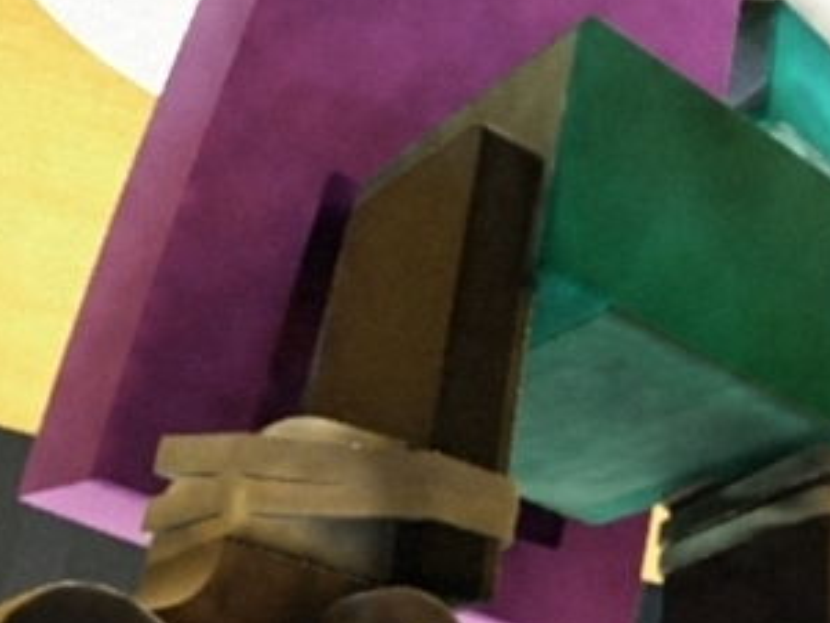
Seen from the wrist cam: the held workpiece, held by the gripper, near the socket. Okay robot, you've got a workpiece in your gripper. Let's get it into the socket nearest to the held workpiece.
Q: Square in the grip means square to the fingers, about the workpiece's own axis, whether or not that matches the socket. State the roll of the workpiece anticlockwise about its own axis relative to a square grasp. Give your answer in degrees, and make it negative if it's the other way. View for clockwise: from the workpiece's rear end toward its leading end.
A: -3
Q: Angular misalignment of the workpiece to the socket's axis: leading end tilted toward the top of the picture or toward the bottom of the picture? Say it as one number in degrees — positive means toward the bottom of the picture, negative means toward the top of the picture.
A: 7
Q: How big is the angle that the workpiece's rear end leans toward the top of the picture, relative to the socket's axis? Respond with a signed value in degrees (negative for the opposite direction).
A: 7
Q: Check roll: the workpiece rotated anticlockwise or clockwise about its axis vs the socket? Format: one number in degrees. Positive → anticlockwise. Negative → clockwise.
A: -1
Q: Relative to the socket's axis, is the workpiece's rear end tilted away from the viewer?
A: yes
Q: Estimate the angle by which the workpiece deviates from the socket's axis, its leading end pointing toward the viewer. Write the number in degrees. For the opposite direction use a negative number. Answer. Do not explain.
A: 2
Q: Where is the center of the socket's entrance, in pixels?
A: x=446, y=370
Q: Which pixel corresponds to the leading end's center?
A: x=476, y=361
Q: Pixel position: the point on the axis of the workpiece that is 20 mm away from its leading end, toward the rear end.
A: x=594, y=302
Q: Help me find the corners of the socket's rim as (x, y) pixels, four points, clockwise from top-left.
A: x=329, y=166, x=607, y=315, x=559, y=558, x=247, y=438
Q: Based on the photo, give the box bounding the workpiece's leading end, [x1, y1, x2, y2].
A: [296, 179, 621, 534]
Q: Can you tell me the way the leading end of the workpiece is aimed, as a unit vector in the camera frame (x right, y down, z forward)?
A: [-0.64, 0.30, 0.71]
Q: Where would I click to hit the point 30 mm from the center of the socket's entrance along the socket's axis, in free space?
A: x=627, y=322
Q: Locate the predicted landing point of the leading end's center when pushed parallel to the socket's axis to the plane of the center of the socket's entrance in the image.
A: x=443, y=370
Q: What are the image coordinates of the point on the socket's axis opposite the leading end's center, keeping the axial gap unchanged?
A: x=479, y=361
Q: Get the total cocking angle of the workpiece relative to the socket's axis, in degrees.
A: 8°
